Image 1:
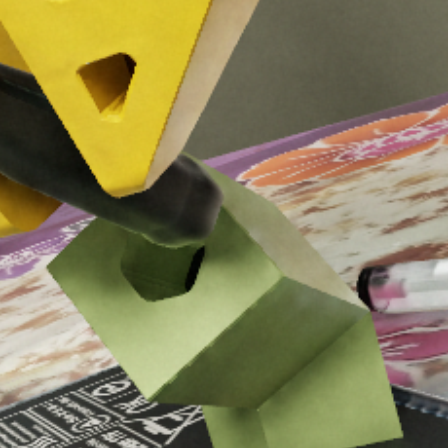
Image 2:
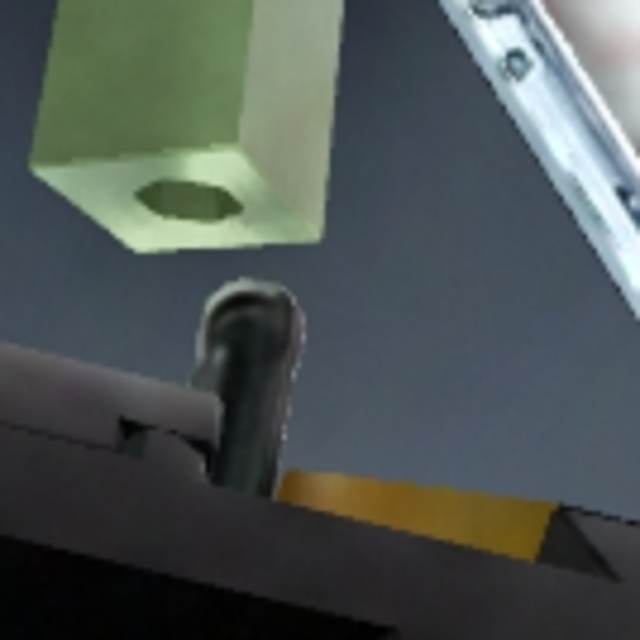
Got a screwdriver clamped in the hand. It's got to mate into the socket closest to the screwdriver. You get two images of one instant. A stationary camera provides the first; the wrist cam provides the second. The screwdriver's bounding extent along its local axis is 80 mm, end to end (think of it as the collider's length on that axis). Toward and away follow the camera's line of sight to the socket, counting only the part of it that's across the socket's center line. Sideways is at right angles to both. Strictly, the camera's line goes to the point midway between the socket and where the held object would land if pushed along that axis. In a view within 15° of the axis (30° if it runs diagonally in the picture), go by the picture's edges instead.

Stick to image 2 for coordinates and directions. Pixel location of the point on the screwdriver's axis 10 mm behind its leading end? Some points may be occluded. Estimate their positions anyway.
(241, 385)

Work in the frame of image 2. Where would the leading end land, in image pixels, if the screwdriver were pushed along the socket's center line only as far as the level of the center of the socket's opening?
(269, 204)

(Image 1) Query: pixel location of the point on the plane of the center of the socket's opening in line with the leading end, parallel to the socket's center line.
(219, 223)

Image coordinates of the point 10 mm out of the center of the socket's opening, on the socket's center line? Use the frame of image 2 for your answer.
(177, 292)

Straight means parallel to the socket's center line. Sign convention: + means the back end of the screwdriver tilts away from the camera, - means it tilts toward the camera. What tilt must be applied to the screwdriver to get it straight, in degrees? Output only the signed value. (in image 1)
-7

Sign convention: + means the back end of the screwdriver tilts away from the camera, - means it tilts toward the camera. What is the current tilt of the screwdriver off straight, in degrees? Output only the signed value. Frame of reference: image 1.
+7

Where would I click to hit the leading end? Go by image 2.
(260, 292)

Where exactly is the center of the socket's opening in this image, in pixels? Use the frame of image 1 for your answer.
(161, 257)

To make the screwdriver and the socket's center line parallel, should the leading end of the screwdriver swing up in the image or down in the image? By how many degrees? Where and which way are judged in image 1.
1° up

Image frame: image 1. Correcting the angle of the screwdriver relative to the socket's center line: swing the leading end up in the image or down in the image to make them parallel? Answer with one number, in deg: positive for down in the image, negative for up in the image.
-1

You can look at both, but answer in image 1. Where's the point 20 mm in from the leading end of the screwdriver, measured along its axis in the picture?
(102, 165)

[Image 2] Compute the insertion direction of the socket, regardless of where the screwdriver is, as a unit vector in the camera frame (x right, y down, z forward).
[0.13, -0.94, 0.32]

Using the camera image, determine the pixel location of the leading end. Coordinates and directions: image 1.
(191, 210)

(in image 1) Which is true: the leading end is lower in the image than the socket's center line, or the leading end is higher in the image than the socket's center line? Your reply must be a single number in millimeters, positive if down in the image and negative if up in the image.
-6.5

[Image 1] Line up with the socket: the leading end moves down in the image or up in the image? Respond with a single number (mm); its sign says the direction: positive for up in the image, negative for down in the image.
-6.5

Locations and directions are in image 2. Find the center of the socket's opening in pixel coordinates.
(188, 202)

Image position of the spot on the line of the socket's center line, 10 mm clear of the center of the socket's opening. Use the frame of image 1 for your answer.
(129, 246)

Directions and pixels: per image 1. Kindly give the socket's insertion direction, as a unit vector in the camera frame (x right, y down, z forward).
[0.47, 0.09, 0.88]

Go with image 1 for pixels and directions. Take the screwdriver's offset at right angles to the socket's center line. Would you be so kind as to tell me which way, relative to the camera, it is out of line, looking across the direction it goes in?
Toward the camera

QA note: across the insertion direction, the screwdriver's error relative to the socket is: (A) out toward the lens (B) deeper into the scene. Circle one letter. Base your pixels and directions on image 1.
A
